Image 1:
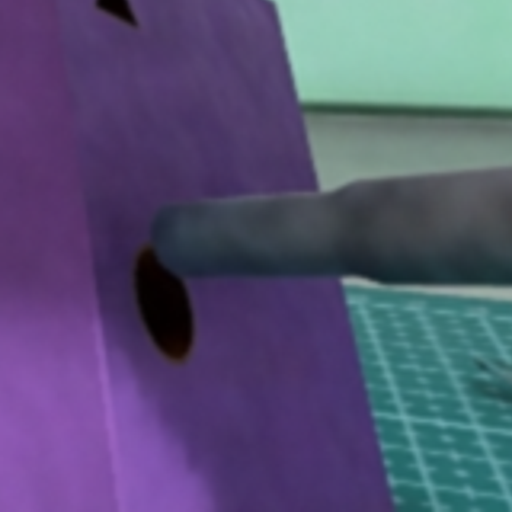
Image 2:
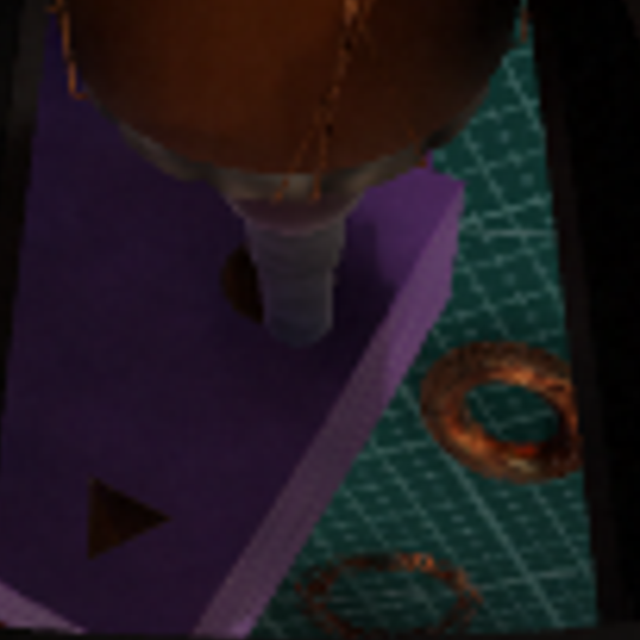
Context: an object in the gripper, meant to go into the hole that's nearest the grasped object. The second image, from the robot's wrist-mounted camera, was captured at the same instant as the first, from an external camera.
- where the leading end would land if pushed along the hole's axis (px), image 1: (127, 244)
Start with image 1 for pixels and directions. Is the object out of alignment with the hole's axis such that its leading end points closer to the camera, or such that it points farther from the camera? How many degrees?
closer, 1°
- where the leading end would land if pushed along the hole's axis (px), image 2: (299, 333)
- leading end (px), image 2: (298, 320)
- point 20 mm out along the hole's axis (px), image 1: (404, 288)
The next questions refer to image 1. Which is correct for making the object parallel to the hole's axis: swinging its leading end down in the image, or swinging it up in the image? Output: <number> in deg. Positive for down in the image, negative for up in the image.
3
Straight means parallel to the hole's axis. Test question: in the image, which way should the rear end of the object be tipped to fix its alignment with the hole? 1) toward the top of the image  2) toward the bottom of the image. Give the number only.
1
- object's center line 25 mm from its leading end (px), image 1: (490, 226)
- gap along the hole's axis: 3.5 mm
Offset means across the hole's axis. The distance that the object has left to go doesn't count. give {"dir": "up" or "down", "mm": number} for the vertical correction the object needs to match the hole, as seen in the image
{"dir": "down", "mm": 5.1}
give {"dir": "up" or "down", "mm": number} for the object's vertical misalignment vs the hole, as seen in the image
{"dir": "up", "mm": 5.1}
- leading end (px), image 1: (164, 240)
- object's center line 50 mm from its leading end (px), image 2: (289, 54)
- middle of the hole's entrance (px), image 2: (274, 279)
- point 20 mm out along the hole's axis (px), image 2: (268, 197)
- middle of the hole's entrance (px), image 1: (164, 302)
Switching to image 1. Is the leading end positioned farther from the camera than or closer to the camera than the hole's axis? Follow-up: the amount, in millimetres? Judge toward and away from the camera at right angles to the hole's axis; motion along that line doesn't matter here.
closer, 4.0 mm
